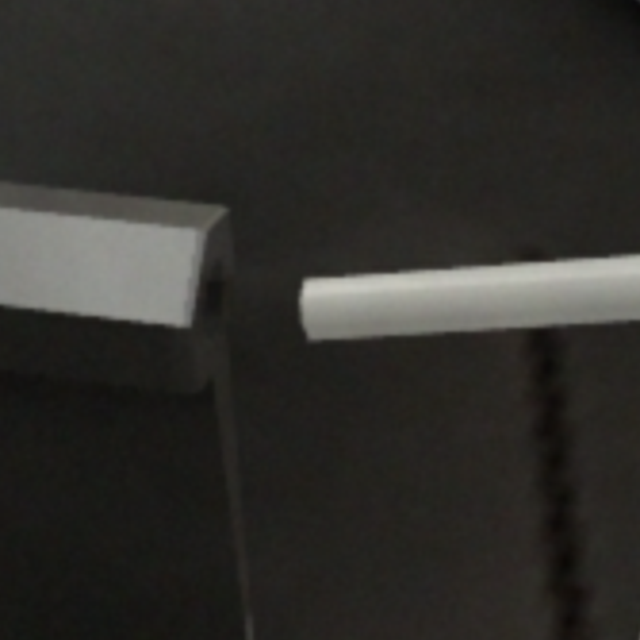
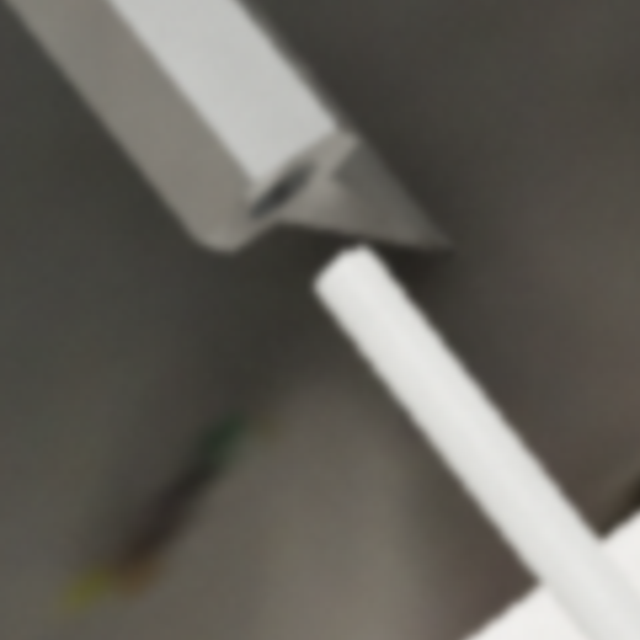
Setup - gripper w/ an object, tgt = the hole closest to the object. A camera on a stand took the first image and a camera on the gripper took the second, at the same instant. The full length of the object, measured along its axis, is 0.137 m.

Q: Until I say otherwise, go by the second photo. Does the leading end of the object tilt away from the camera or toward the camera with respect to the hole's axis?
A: Away
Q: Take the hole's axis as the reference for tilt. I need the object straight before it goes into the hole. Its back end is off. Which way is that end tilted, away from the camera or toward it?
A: Toward the camera.
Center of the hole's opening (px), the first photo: (213, 300)
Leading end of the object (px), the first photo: (311, 310)
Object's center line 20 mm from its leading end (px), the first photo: (589, 291)
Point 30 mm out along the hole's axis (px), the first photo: (638, 350)
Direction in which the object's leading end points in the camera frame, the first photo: [-0.92, 0.08, 0.39]
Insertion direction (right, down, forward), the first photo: [-0.96, -0.10, 0.25]
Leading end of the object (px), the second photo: (343, 271)
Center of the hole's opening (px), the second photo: (282, 191)
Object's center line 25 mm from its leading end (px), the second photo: (559, 548)
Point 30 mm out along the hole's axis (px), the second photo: (557, 531)
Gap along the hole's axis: 7.1 mm
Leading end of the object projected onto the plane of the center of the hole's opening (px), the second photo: (279, 192)
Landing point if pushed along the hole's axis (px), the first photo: (212, 298)
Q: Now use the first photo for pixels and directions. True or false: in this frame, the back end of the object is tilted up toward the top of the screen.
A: True
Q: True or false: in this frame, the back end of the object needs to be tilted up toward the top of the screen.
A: False
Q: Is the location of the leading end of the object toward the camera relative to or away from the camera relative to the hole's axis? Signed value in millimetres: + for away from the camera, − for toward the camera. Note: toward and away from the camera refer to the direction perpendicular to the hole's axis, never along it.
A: -0.3
